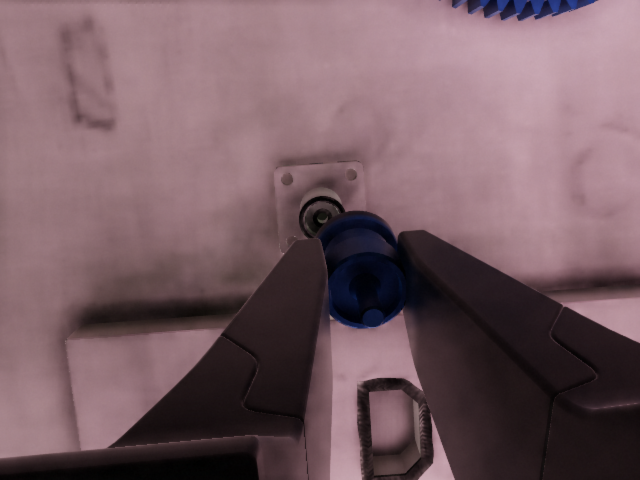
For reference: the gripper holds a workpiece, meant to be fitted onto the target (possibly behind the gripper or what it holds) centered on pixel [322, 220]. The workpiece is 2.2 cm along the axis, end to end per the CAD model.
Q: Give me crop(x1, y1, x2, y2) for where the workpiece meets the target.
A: crop(290, 140, 470, 320)
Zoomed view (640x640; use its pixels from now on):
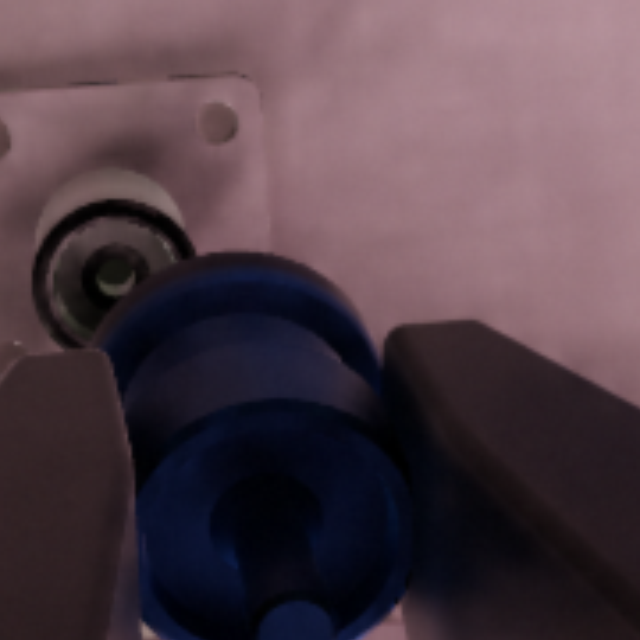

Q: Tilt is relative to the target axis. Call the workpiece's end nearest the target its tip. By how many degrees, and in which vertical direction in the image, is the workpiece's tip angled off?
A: 15° up

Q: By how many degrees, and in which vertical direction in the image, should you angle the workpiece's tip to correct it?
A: 15° down

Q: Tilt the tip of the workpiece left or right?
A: Right

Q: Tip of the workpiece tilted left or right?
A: Left

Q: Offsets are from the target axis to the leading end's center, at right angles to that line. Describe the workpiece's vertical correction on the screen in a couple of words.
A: Move it up

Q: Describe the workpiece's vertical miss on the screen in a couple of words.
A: Too far down
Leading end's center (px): [228, 385]
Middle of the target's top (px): [116, 284]
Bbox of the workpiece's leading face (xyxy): [77, 246, 379, 517]
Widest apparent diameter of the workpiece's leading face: 303 px
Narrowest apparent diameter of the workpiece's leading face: 268 px
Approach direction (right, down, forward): [-0.02, -0.18, 0.98]
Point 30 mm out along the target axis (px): [134, 410]
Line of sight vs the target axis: 9°
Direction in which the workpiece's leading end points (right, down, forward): [-0.07, -0.43, 0.90]

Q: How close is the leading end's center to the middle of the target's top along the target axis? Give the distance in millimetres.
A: Unclear from nearly end-on: about 0 to 14 mm. A side view would settle it.
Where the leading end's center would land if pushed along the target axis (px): [221, 364]
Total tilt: 15°
